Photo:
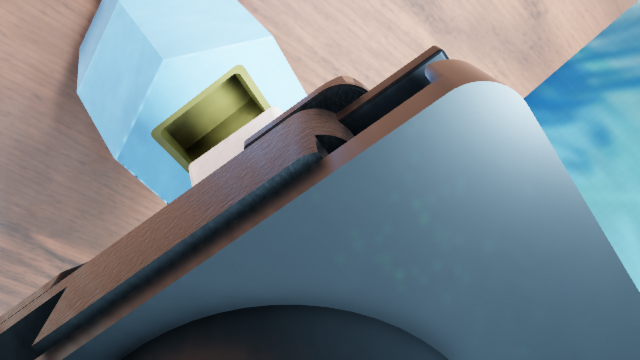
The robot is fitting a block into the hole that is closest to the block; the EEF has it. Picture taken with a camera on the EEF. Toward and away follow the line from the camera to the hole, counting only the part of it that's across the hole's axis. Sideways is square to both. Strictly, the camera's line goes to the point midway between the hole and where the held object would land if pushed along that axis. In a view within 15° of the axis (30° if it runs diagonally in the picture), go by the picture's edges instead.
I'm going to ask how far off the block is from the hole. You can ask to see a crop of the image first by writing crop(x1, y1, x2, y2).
crop(70, 0, 390, 320)
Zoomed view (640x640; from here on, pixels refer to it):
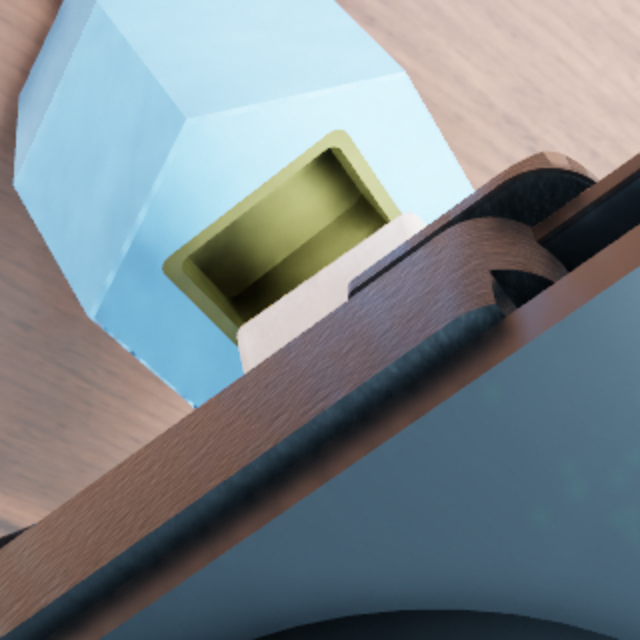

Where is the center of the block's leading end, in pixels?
[381, 333]

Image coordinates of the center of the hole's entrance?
[302, 258]

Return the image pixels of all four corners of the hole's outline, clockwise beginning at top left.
[176, 265], [335, 141], [412, 252], [272, 362]

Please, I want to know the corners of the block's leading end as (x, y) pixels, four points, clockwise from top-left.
[229, 329], [409, 203], [521, 336], [357, 446]

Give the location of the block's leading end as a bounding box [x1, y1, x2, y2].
[229, 203, 521, 446]

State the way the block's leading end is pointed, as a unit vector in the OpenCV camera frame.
[-0.27, -0.61, 0.74]

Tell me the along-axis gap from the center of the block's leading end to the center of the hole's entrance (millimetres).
33

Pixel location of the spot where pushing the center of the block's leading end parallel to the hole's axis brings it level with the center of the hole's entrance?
[284, 209]

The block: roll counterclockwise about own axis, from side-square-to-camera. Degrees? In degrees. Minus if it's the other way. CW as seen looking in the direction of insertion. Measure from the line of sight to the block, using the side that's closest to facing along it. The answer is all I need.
19.8

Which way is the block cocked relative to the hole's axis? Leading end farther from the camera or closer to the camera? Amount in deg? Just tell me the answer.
12.8 deg farther

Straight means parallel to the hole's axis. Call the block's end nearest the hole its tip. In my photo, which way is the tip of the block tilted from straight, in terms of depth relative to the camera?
Away from the camera

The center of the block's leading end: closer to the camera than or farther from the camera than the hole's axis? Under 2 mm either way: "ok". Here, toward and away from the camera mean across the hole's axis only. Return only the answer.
Closer

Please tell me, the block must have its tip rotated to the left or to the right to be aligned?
To the left.

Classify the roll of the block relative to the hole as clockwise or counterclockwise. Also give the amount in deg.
5.6 deg counterclockwise

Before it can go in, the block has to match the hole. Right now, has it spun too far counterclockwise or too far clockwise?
counterclockwise
